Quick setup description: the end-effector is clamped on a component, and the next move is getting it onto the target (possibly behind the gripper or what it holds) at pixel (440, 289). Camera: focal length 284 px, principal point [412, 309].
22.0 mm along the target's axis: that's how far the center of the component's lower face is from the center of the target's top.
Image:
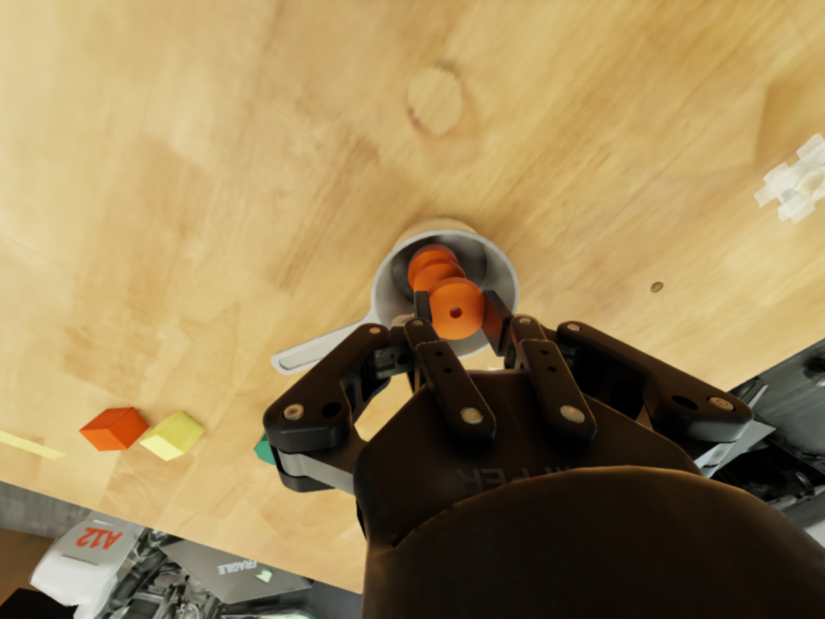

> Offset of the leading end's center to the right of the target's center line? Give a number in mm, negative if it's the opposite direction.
6
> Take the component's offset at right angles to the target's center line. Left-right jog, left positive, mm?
6 mm
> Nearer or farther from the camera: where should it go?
nearer
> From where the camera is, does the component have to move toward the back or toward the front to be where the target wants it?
front
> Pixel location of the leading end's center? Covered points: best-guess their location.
[453, 305]
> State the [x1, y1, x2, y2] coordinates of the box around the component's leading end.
[423, 276, 482, 331]
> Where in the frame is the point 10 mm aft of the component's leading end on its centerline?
[455, 312]
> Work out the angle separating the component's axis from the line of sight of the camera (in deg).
26.4
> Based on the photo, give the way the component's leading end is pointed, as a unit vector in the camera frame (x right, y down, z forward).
[-0.03, -0.43, 0.90]
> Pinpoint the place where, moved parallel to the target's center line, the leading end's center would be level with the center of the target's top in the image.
[449, 290]
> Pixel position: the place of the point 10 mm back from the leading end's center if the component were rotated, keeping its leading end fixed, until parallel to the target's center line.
[454, 313]
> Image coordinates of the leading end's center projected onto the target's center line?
[442, 304]
